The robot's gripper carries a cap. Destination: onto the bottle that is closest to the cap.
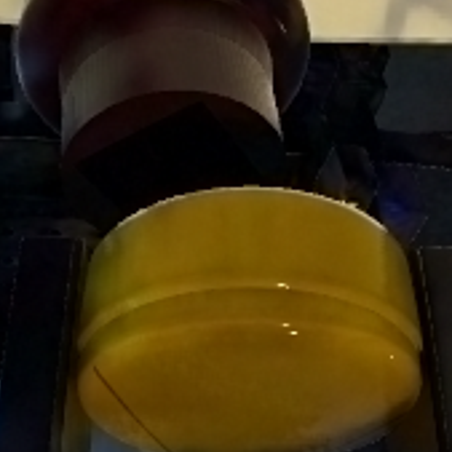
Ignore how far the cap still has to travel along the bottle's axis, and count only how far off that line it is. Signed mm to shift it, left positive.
8 mm
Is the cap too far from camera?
No
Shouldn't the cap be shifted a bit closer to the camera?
No
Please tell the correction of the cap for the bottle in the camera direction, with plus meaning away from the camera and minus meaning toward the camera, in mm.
+2 mm
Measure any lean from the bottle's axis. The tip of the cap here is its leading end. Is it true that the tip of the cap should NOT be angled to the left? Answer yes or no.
no
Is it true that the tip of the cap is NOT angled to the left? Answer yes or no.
yes
